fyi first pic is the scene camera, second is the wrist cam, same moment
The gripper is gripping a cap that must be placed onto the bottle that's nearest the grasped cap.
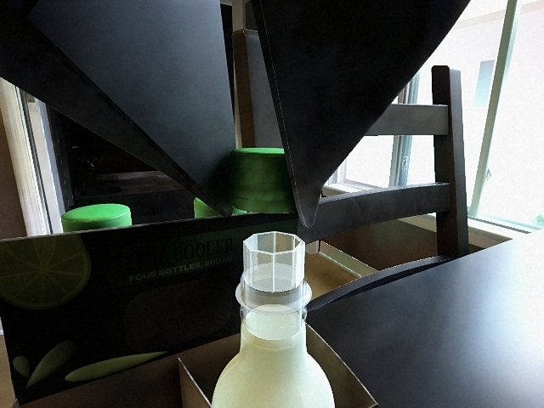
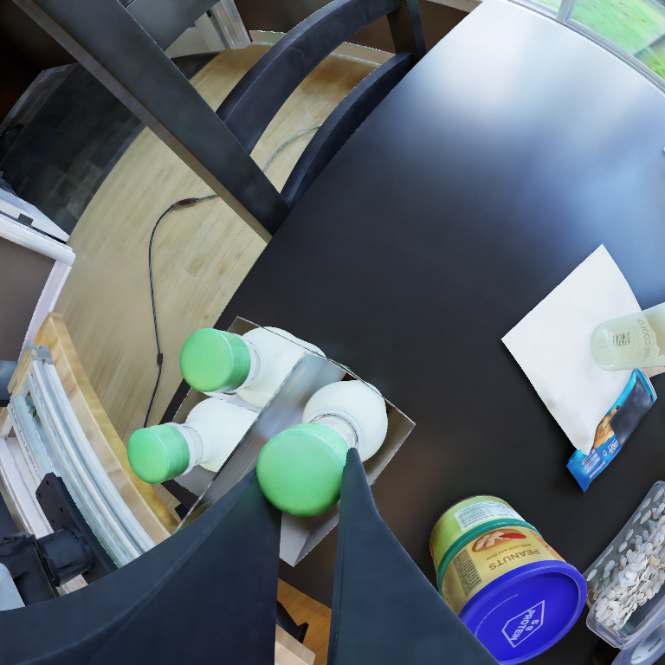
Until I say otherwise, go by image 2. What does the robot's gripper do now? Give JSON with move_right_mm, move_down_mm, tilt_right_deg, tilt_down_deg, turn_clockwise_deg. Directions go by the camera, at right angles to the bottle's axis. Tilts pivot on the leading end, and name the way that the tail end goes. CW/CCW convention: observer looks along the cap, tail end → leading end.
{"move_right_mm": 1.1, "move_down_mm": -1.1, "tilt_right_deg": -1, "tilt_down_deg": 2, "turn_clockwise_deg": 0}

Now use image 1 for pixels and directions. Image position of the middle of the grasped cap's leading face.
(269, 202)

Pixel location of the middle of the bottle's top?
(273, 242)

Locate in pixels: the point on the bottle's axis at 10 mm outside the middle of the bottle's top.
(273, 213)

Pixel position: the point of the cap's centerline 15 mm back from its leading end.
(270, 155)

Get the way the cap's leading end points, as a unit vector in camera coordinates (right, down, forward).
[-0.03, 0.97, 0.24]

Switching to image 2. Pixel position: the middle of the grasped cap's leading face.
(311, 462)

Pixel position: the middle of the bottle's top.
(322, 450)

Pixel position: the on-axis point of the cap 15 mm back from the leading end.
(300, 474)

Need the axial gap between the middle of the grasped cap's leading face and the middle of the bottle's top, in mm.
14 mm

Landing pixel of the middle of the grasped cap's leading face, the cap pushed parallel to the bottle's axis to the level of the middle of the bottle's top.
(319, 452)

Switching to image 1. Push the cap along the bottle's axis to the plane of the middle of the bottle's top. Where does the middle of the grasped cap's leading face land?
(269, 242)

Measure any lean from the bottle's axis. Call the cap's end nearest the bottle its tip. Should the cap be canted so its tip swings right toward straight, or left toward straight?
Right

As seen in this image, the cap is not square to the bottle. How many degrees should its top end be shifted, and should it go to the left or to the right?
2 degrees, to the left
